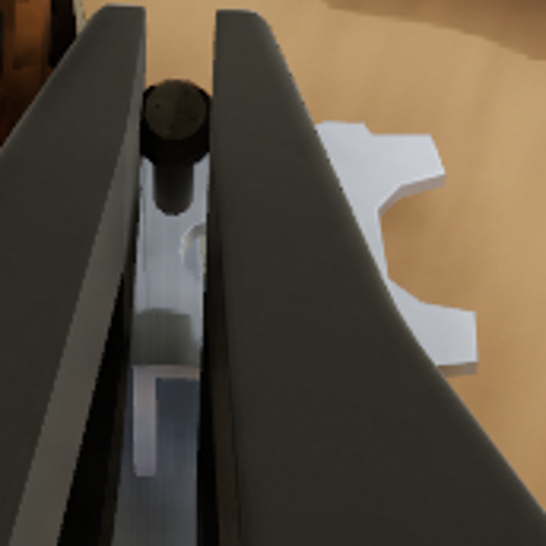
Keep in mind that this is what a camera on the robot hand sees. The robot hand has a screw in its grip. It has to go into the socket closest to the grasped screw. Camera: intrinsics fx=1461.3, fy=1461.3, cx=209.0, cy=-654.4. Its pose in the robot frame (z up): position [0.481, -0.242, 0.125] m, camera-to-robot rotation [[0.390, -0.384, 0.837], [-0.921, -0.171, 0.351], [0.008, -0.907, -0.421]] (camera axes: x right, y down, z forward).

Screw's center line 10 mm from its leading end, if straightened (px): (173, 96)
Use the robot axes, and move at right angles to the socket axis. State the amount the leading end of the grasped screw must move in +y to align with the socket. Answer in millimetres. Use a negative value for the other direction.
-1.8
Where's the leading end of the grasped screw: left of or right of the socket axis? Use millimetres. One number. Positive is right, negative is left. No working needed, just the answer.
-2.7
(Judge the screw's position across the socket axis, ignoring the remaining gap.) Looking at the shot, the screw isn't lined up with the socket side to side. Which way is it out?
Left
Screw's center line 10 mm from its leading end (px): (175, 109)
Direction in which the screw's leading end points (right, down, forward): [-0.02, 0.87, 0.50]
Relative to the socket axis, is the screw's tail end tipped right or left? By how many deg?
Right, 1°
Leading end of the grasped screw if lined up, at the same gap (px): (212, 177)
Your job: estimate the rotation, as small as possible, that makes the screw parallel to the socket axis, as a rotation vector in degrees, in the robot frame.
[-3, 4, 0]
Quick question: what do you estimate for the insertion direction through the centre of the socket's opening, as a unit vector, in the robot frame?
[0.00, 0.00, -1.00]
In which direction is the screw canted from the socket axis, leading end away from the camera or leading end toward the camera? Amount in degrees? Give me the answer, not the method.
Away, 5°
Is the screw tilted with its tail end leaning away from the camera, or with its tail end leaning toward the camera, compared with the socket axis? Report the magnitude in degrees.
Toward, 5°
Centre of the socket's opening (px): (211, 250)
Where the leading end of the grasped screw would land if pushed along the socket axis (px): (173, 272)
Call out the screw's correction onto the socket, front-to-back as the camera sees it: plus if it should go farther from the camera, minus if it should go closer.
+1.6 mm
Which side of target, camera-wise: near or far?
Near.
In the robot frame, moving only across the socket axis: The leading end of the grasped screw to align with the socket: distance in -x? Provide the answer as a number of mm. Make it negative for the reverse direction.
-2.5
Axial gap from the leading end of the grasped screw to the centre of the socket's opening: 7.7 mm
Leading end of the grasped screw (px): (173, 199)
